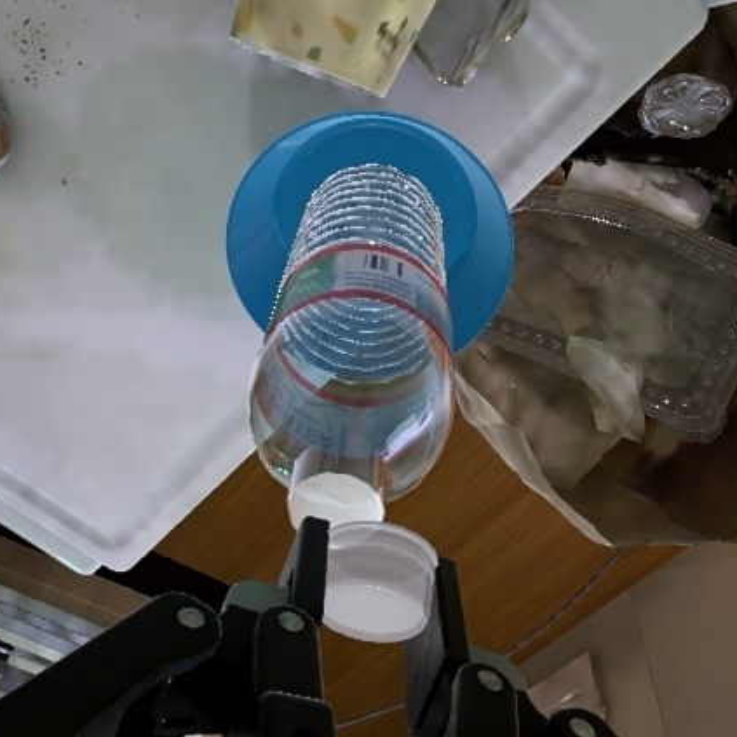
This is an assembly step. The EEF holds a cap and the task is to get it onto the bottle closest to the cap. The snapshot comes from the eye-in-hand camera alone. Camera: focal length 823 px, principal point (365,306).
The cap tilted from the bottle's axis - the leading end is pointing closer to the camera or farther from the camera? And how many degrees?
closer, 15 degrees
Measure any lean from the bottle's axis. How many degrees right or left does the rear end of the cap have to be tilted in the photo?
3° right.
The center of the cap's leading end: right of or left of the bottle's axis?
right
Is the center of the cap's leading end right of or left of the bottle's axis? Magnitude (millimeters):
right, 11.4 mm
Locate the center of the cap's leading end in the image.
(377,555)
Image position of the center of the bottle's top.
(335,511)
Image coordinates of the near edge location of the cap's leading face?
(382,521)
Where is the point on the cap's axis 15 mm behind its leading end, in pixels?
(368,615)
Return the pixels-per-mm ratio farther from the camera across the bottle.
3.1
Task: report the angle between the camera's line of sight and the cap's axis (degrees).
59 degrees
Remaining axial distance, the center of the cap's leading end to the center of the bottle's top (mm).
14.1 mm
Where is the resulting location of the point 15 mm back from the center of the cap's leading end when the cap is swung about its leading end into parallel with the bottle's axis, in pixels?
(373,605)
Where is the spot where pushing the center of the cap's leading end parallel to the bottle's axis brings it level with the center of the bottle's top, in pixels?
(380,514)
